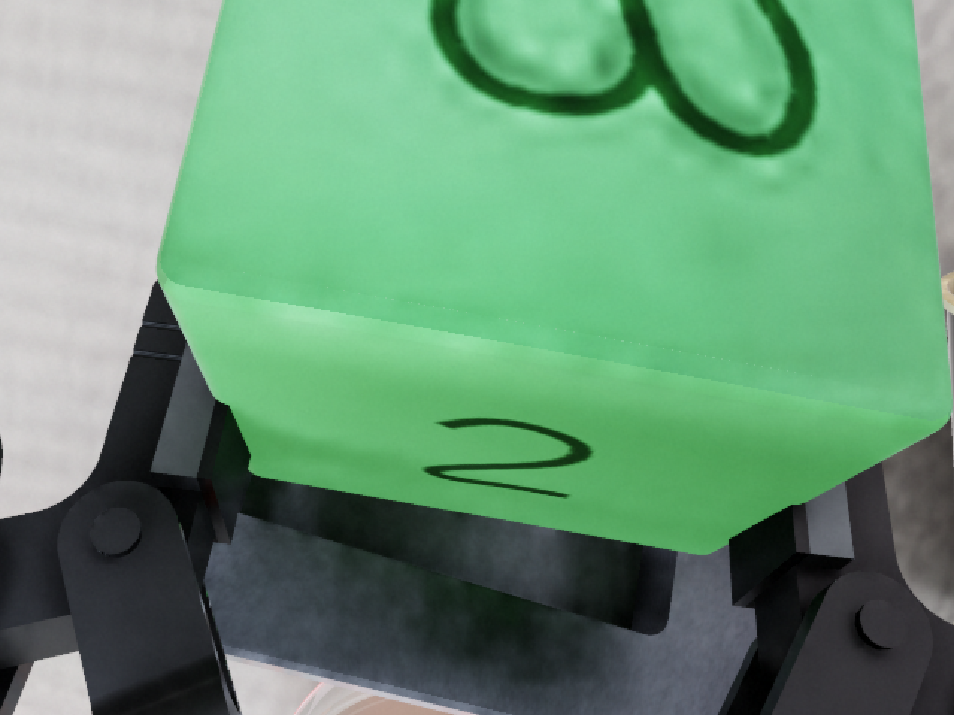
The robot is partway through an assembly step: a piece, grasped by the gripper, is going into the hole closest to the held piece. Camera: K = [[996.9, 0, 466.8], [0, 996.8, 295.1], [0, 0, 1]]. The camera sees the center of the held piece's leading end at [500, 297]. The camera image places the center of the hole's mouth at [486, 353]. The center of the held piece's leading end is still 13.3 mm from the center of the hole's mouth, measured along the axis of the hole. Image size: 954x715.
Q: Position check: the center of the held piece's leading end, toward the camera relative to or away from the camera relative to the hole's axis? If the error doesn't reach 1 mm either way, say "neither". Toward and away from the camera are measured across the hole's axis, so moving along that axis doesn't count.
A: away
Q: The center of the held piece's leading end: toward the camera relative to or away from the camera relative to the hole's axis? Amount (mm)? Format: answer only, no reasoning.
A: away, 5.0 mm
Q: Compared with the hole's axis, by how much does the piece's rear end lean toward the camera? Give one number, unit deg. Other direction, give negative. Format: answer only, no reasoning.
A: -1
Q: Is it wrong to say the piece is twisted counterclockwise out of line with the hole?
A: No
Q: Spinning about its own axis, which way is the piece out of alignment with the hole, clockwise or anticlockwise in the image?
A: It's out anticlockwise.
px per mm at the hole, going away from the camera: 5.4
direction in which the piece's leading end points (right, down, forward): [-0.09, 0.40, 0.91]
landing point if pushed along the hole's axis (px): [492, 326]
